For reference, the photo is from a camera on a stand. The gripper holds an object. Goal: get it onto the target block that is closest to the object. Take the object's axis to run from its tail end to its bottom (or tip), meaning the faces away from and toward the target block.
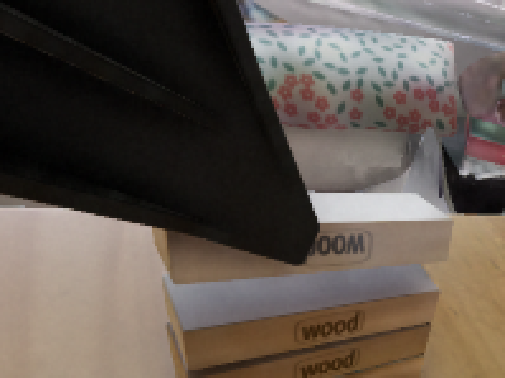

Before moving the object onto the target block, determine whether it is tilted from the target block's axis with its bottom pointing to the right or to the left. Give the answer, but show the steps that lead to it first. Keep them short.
Bottom at (317, 254)
10 mm back along its center line: (317, 221)
If it were straight, that would be at (319, 224)
The difference has a component of 1.6 px to the left
At about 3.85 px/mm, that's 1.6 / 3.85 = 0.4 mm
Its tail end leans asin(0.4 / 10) = 2° that way, so its bottom points to the right
Answer: right

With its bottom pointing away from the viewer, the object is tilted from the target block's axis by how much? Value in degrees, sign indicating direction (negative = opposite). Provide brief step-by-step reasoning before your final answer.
If it were straight, the object would be seen about 56° from end-on
It's seen about 66° from end-on
Its tail end leans 66 - 56 = 10° away from the viewer, so its bottom points toward the viewer
Answer: -10

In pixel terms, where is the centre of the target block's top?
(316, 283)

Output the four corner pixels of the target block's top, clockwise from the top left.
(158, 273), (409, 248), (443, 290), (181, 334)

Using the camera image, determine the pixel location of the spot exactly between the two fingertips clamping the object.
(291, 224)

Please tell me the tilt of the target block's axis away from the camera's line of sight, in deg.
53

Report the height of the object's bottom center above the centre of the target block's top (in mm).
10.2

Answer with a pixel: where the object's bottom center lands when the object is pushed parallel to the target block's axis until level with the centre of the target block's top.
(315, 282)
